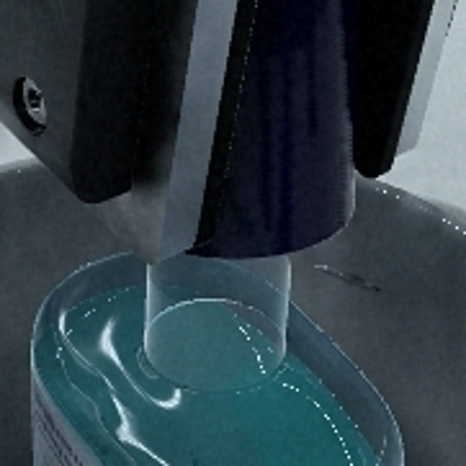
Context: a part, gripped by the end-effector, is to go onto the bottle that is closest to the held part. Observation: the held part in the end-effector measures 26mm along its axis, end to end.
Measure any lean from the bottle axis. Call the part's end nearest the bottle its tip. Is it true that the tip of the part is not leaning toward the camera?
No
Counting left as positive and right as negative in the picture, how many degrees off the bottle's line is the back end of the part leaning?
5°
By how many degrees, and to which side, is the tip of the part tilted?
5° to the right
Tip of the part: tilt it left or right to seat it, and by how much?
Left by 5°
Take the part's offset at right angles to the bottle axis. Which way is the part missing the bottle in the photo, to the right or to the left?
It's missing it to the right.
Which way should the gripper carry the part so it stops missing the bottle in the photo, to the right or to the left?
It should carry it to the left.
